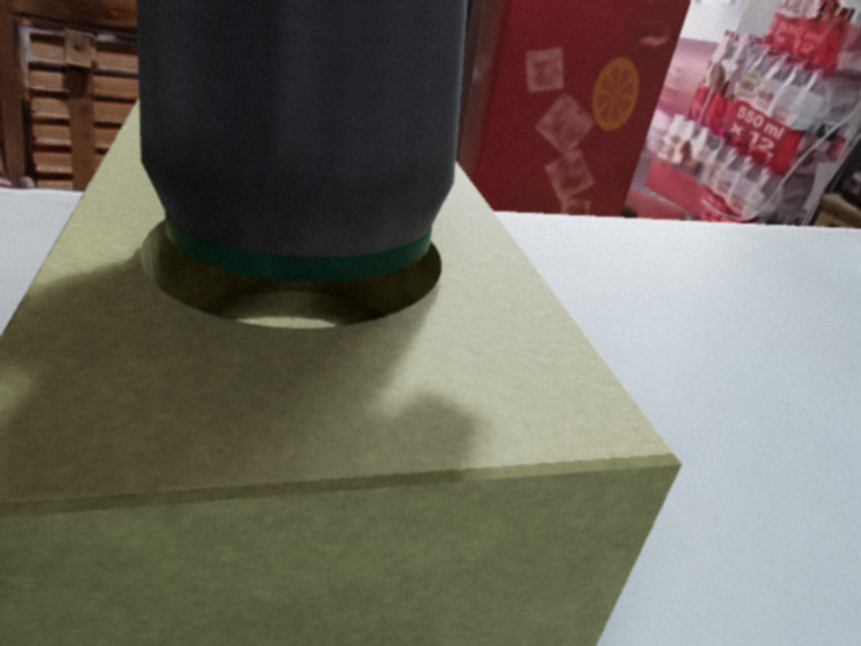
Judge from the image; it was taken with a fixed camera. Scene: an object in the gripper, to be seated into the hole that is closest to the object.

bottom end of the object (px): (303, 227)
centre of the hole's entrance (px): (298, 248)
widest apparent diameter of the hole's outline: 301 px
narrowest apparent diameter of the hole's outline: 134 px
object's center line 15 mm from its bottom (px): (306, 113)
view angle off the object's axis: 70 degrees
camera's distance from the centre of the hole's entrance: 9.0 cm
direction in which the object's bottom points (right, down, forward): [-0.12, 0.88, 0.46]
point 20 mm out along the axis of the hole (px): (302, 98)
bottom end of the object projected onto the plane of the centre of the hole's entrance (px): (303, 247)
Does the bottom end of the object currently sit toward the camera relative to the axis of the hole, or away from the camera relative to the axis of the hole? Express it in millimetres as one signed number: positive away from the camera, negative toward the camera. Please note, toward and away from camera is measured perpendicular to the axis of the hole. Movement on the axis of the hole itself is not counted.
0.4
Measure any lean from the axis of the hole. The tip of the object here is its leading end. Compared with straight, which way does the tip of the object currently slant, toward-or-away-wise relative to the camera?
Toward the camera
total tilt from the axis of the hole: 4 degrees
